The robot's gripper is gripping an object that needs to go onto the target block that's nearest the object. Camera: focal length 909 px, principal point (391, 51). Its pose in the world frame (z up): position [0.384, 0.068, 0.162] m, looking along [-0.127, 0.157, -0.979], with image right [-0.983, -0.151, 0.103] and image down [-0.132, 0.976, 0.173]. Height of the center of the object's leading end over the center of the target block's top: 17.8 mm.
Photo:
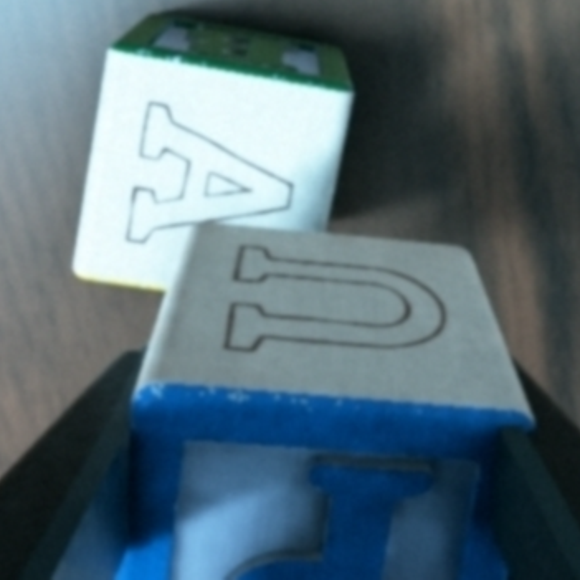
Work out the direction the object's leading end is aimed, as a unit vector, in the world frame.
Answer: [-0.01, -0.06, -1.00]
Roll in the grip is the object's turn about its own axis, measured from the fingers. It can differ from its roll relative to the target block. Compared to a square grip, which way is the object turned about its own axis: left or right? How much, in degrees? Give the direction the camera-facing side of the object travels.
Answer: 6 deg right
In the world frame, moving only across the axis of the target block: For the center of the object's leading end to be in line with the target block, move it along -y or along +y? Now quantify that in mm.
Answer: 12.4 mm -y
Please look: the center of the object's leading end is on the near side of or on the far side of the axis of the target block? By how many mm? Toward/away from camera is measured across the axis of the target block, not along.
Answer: 12.9 mm to the far side
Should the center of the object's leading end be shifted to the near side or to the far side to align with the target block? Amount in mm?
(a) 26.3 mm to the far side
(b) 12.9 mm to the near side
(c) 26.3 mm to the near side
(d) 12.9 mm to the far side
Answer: b
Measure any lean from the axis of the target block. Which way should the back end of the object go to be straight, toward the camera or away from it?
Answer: Toward the camera, by 3°.
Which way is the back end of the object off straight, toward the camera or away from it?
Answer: Away from the camera, by 3°.
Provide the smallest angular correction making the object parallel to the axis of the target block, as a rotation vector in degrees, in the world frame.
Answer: [3, -1, 0]
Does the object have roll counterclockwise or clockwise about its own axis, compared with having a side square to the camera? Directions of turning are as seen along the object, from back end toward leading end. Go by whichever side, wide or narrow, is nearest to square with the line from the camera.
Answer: Clockwise
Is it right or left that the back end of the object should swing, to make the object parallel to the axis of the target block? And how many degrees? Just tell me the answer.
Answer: 1 deg right
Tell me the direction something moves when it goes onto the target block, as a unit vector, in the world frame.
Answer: [0.00, 0.00, -1.00]
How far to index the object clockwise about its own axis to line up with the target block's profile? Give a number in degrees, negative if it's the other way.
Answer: +4
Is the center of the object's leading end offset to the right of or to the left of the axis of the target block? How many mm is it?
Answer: 13.8 mm right
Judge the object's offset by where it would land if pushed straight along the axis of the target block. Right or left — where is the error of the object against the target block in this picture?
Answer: Right
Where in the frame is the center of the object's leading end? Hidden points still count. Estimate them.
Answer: (315, 358)
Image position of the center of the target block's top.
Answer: (212, 184)
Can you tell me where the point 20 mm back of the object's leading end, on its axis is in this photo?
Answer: (315, 484)
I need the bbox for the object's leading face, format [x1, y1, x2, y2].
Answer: [161, 215, 473, 488]
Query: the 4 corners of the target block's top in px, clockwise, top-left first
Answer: (107, 42), (354, 86), (308, 315), (70, 281)
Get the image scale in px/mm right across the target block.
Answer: 8.1
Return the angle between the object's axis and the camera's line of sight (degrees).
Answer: 32
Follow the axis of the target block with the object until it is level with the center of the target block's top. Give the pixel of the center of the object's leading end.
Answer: (312, 288)
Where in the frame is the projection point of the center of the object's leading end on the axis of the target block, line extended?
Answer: (196, 237)
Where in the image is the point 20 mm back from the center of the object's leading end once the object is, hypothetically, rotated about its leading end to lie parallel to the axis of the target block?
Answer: (319, 473)
